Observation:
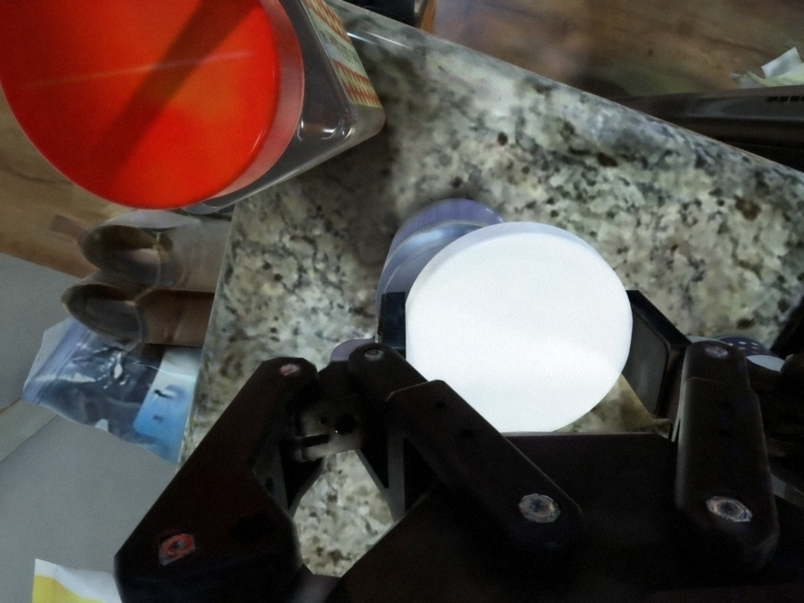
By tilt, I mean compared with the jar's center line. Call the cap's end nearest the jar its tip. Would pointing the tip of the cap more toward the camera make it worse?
Yes

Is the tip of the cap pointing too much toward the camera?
Yes

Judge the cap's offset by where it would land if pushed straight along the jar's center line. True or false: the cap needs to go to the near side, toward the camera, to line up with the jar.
False

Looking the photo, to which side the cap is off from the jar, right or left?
Right
